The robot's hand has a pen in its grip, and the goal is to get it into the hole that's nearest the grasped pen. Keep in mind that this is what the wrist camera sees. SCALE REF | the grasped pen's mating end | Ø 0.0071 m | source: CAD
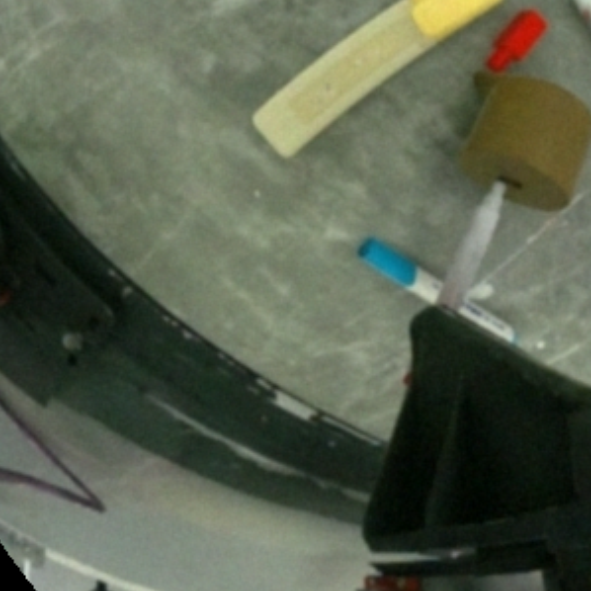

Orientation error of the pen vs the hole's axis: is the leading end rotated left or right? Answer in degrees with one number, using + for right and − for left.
-1

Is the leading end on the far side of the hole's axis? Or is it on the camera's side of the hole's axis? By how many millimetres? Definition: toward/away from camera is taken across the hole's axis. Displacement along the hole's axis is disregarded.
Unclear from this view: probably between 5.0 mm to the camera's side and 5.0 mm to the far side. I'd look again from closer, or from another side.

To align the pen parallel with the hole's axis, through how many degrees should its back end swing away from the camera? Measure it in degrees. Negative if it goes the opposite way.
3

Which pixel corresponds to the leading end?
[503, 176]

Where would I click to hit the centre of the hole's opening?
[512, 183]

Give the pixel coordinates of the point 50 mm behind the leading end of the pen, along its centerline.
[452, 294]

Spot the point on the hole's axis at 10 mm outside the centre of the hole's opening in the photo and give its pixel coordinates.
[503, 205]

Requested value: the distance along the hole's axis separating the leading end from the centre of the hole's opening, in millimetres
0.5 mm

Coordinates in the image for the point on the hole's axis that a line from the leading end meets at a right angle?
[512, 184]

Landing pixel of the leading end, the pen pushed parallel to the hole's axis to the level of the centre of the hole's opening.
[503, 175]

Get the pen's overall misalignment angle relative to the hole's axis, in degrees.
3 degrees
